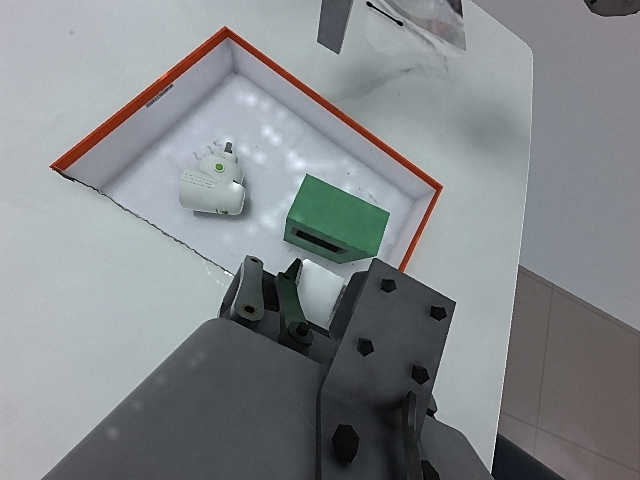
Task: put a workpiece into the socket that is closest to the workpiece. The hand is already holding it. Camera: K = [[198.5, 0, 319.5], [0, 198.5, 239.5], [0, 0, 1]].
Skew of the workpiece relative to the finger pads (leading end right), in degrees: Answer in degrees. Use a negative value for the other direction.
0.1
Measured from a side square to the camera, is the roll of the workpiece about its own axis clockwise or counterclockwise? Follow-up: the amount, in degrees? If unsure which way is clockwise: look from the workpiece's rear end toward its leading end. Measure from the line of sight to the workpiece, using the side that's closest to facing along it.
clockwise, 11.7 deg
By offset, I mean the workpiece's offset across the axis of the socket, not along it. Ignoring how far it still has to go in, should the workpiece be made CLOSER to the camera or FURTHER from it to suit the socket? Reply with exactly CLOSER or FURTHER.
CLOSER
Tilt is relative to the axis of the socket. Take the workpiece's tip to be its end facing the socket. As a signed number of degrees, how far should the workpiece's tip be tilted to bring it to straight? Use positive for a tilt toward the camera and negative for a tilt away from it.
+2.5°
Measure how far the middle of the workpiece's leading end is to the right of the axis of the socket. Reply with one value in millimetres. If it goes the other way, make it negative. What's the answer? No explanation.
14
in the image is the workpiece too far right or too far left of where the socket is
too far right
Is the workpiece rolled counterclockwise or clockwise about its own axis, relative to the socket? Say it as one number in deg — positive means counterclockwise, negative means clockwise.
-1.2
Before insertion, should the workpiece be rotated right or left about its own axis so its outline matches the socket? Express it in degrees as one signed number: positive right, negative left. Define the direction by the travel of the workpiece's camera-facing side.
-1.2
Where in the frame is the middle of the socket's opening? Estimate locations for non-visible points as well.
[318, 242]
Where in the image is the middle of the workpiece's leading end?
[323, 269]
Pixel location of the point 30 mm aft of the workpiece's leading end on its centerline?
[309, 299]
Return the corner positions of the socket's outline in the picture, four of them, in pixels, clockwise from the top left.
[297, 229], [342, 249], [335, 252], [295, 235]
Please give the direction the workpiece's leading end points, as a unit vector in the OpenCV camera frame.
[0.44, -0.85, 0.29]
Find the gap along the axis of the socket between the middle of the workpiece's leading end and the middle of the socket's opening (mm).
20 mm
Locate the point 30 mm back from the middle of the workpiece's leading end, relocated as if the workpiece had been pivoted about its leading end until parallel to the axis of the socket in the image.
[311, 300]
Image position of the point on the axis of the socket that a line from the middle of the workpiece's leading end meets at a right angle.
[309, 262]
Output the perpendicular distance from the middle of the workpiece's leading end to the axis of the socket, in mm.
19 mm
